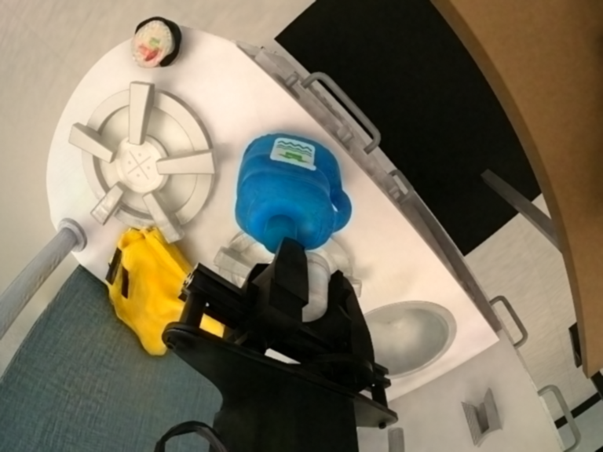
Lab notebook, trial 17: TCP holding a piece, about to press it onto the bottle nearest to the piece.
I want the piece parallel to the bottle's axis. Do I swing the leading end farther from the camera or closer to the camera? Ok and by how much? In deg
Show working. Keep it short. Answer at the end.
Leading end at x=303, y=270
20 mm back along its center line: x=304, y=301
If it were straight, that would be at x=303, y=300
The difference has a component of 1.8 px farther from the camera
At about 1.67 px/mm, that's 1.8 / 1.67 = 1.1 mm
Its tail end leans asin(1.1 / 20) = 3° that way, so its leading end points closer to the camera
So: 3° farther

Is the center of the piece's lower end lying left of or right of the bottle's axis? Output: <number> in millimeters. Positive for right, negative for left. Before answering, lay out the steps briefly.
Leading end at x=303, y=270, bottle at x=279, y=241
Gap along the axis ≈ 3.0 mm
Pushed straight on, it lands at x=303, y=267
Its miss has a component of 25.9 px right
Scale that way ≈ 2.12 px/mm
Offset = 25.9 / 2.12 = 12.2 mm
So: 12.2

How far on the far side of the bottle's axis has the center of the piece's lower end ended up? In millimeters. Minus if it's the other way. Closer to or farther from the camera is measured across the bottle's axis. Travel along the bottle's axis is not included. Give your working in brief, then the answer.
Leading end at x=303, y=270, bottle at x=279, y=241
Gap along the axis ≈ 3.0 mm
Pushed straight on, it lands at x=303, y=267
Its miss has a component of 23.7 px farther from the camera
Scale that way ≈ 1.72 px/mm
Offset = 23.7 / 1.72 = 13.8 mm
So: 13.8
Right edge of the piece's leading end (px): x=329, y=271
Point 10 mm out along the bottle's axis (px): x=277, y=254
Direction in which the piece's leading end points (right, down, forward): [-0.02, -0.55, 0.83]
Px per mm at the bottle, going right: 2.2
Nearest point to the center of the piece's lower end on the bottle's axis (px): x=278, y=245
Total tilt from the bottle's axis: 4°
